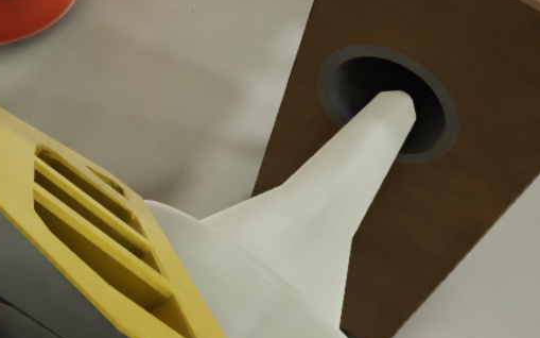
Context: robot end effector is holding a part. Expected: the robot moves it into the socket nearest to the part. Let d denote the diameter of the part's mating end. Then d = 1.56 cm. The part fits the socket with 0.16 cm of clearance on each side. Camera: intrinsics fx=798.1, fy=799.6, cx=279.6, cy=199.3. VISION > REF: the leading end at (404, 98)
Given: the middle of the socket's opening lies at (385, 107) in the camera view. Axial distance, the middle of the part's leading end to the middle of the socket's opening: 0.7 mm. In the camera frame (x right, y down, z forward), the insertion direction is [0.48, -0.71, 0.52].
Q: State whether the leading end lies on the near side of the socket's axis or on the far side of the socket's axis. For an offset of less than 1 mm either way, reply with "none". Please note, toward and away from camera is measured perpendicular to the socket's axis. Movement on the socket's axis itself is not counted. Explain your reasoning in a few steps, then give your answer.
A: Leading end at (404, 98), socket at (385, 107)
Gap along the axis ≈ 0.7 mm
Pushed straight in, it lands at (405, 95)
Its miss has a component of 21.2 px to the near side
Scale that way ≈ 4.58 px/mm
Offset = 21.2 / 4.58 = 4.6 mm
Final answer: Near side

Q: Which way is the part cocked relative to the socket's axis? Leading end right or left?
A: Right

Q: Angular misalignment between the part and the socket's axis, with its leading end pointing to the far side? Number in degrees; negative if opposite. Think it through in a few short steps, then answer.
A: If it were straight, the part would be seen about 48° from end-on
It's seen about 60° from end-on
Its tail end leans 60 - 48 = 12° to the far side, so its leading end points to the near side
Final answer: -12
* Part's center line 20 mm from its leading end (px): (324, 201)
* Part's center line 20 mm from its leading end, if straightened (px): (342, 196)
